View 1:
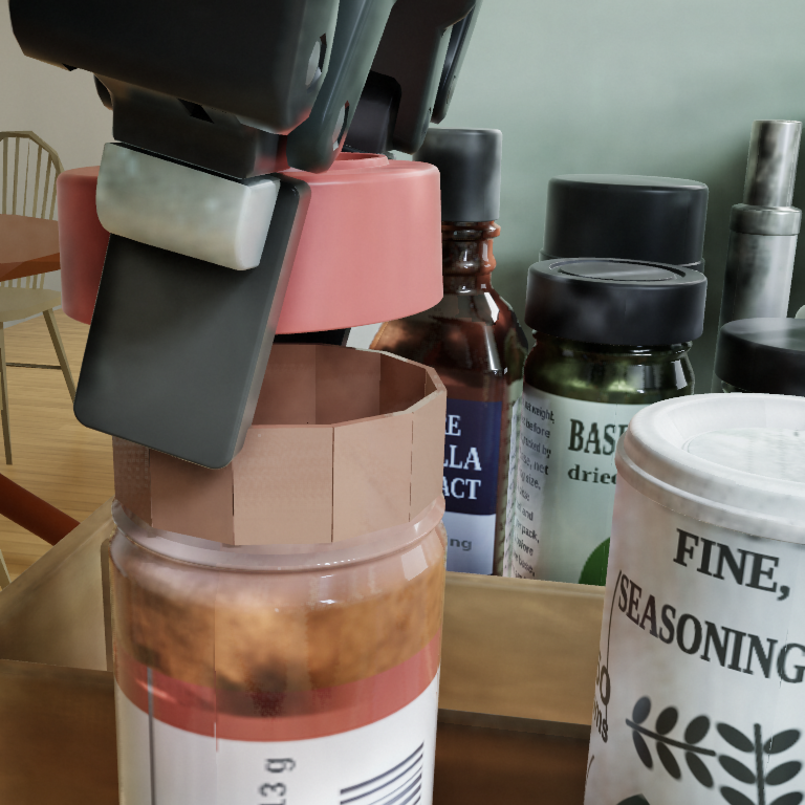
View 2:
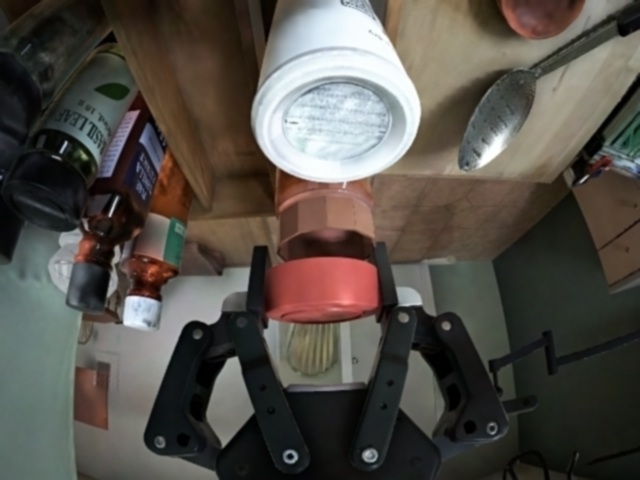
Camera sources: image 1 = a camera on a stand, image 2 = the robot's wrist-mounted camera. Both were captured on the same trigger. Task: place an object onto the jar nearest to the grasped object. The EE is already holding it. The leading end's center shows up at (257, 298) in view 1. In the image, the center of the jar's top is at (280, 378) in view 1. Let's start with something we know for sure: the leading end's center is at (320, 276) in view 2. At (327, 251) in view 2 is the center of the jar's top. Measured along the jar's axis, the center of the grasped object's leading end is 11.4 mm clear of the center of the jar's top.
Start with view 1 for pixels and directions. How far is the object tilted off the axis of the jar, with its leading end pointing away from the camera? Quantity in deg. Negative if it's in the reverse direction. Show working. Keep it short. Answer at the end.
If it were straight, the object would be seen about 79° from end-on
It's seen about 80° from end-on
Its back end leans 80 - 79 = 1° farther from the camera, so its leading end points closer to the camera
=> -1
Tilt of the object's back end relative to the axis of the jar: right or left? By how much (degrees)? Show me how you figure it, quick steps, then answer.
Leading end at (257, 298)
10 mm back along its center line: (253, 231)
If it were straight, that would be at (256, 231)
The difference has a component of 2.6 px left
At about 6.78 px/mm, that's 2.6 / 6.78 = 0.4 mm
Its back end leans asin(0.4 / 10) = 2° that way, so its leading end points right
=> 2° left
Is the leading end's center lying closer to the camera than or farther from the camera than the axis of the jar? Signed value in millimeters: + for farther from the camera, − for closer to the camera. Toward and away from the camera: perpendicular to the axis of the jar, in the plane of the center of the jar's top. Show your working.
View 1: leading end at (257, 298), jar at (280, 378)
View 2: leading end at (320, 276), jar at (327, 251)
Let g be the gap along the axis, d the offset away from view 1's camera, and s the offset to the right in view 1
s ≈ -3.5 mm
In view 1 it looks 12.3 mm out along the axis: 0.97 g + 0.26 d = 12.3
In view 2 it looks -3.8 mm across the axis (right is positive): -0.97 d - 0.24 s = -3.8
Solving: g = 11.4 mm, d = 4.8 mm
=> 4.8
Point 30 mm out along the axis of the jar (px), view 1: (280, 175)
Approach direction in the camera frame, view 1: [-0.03, 0.96, 0.28]
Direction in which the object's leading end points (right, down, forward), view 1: [0.01, 0.96, 0.27]
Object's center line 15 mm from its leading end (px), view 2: (322, 306)
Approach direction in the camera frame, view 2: [-0.05, -0.90, 0.44]
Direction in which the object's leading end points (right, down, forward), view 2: [-0.04, -0.91, 0.41]
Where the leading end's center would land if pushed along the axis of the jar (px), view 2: (319, 255)
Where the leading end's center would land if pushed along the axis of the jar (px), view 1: (257, 371)
